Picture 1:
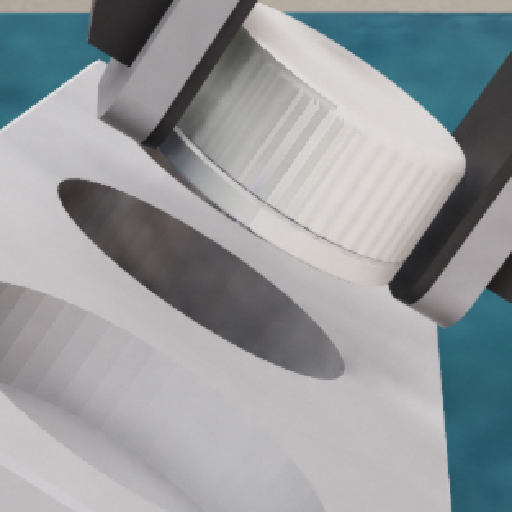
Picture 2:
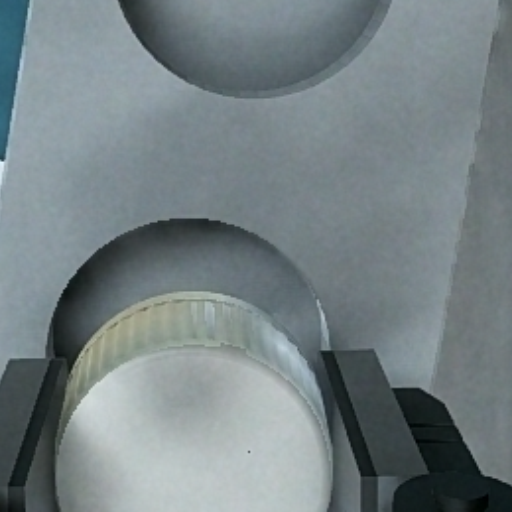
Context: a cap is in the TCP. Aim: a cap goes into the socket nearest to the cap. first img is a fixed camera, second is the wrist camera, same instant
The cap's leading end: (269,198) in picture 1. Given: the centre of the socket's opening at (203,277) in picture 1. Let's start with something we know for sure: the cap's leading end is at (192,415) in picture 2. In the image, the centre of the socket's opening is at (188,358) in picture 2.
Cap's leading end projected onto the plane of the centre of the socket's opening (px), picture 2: (191,382)

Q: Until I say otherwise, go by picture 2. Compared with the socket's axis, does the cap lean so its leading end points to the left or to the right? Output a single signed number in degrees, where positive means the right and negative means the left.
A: 0.5
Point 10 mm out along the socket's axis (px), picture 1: (252,205)

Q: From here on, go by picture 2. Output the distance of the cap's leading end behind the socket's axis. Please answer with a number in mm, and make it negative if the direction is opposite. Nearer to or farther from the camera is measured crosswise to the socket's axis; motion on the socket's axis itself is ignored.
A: 3.3

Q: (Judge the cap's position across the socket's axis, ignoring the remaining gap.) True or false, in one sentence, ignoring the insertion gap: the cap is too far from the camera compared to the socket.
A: True, it is too far from the camera.

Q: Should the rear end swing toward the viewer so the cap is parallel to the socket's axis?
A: Yes

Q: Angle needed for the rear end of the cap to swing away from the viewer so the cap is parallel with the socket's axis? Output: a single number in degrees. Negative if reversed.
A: -3.9
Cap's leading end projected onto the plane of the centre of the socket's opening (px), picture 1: (208,287)
